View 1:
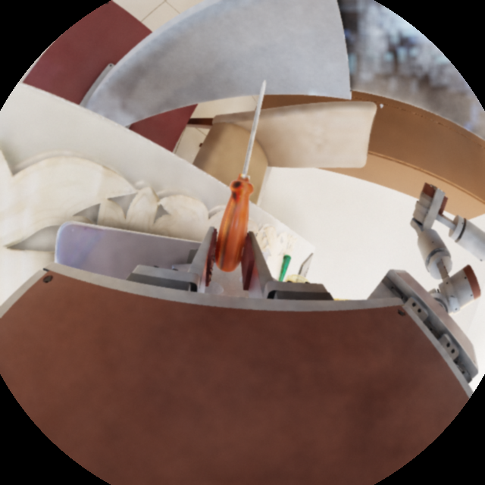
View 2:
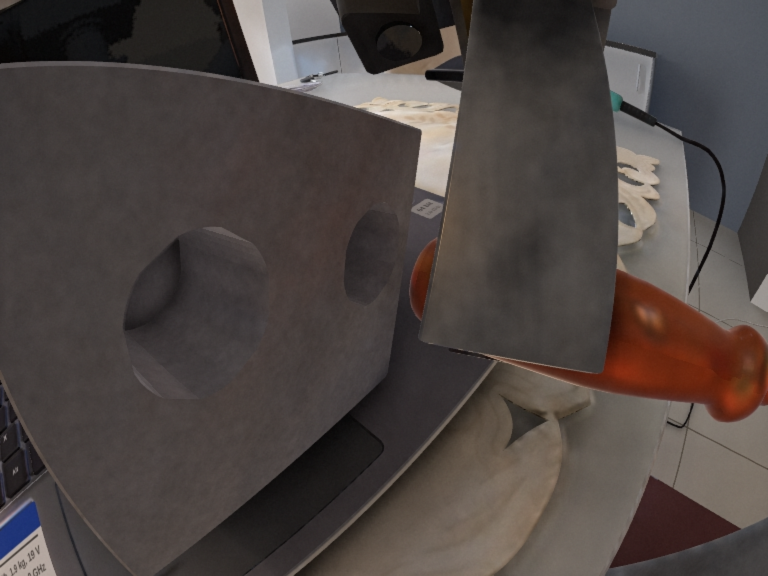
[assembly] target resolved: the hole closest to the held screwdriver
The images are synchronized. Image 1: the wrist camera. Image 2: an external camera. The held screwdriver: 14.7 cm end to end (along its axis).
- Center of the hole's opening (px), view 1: [207, 287]
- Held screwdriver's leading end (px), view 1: [225, 270]
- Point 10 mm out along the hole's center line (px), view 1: [209, 276]
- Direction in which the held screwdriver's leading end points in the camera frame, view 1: [-0.20, 0.95, 0.26]
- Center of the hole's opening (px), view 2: [374, 255]
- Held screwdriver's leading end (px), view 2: [418, 273]
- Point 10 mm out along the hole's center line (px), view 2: [415, 266]
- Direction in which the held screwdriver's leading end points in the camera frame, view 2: [-0.87, -0.28, 0.41]
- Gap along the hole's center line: 15.3 mm
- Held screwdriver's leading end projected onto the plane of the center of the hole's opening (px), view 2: [346, 253]
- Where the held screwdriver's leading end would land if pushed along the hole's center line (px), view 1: [222, 287]
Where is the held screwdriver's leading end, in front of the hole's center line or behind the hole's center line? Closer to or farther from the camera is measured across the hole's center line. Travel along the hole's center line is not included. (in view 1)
Behind
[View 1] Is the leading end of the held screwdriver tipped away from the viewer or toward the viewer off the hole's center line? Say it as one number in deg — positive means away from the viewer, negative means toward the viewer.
-0.6
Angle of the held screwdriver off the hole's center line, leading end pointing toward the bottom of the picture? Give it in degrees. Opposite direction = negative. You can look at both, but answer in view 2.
-0.6
